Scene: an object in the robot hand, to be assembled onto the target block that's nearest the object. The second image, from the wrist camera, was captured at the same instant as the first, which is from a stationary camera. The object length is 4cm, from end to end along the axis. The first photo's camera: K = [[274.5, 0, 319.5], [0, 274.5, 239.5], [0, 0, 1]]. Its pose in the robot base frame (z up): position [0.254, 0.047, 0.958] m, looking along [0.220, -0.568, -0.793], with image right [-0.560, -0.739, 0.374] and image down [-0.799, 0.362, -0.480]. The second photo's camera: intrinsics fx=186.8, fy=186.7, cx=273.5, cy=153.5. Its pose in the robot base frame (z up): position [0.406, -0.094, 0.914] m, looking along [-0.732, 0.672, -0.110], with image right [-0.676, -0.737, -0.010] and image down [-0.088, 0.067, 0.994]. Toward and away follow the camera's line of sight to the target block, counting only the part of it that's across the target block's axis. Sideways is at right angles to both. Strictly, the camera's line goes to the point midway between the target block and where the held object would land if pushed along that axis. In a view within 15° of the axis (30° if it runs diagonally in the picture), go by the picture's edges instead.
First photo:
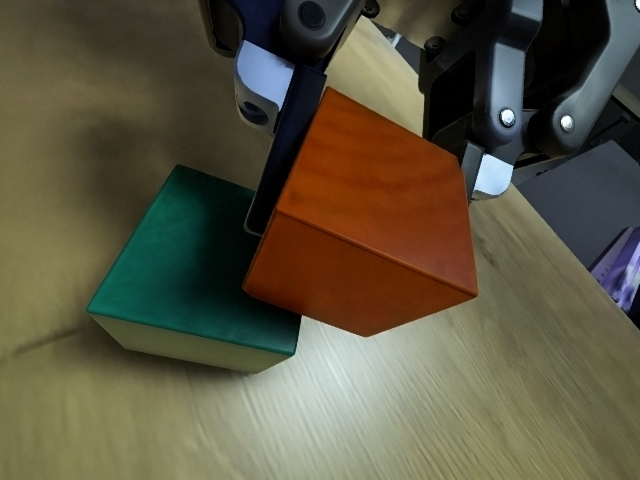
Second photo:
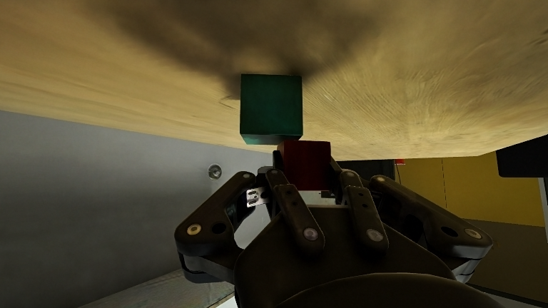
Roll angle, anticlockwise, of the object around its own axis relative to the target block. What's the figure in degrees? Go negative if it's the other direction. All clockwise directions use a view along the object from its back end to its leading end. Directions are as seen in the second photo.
-5
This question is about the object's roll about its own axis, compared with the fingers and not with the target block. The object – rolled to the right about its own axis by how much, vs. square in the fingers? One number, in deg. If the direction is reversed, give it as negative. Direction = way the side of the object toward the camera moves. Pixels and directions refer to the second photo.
6
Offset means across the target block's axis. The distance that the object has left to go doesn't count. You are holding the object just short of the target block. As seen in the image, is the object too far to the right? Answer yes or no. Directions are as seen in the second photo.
Yes
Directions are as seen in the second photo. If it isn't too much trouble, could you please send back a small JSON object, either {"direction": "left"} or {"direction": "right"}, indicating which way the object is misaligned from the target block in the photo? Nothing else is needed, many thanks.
{"direction": "right"}
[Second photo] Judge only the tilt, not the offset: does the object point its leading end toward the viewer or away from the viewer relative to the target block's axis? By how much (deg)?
1° toward
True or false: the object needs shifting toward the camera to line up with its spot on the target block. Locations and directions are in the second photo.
False
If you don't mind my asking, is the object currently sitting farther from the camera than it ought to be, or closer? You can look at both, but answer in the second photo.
closer
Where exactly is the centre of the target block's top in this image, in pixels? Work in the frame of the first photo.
(230, 249)
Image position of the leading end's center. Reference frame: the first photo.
(320, 258)
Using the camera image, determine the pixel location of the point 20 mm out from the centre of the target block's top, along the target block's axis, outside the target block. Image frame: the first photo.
(240, 210)
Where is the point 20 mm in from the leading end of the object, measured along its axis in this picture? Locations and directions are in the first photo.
(349, 226)
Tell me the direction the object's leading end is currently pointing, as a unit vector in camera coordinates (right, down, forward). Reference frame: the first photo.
[-0.37, 0.47, 0.80]
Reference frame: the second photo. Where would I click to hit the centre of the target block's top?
(270, 140)
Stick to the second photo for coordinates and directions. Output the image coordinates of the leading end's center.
(301, 143)
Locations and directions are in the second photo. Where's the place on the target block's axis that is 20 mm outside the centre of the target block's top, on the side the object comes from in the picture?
(270, 162)
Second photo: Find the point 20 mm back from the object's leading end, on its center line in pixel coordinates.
(301, 166)
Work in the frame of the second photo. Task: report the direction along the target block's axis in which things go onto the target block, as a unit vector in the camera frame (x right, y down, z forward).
[0.01, -0.99, 0.11]
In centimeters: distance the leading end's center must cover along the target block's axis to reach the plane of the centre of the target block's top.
0.29 cm
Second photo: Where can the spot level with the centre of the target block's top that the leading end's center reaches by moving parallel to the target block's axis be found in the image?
(301, 140)
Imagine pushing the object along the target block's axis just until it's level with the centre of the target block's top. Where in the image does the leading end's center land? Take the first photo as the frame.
(317, 262)
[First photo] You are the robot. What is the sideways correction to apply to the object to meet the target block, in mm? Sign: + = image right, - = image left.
-25.0 mm
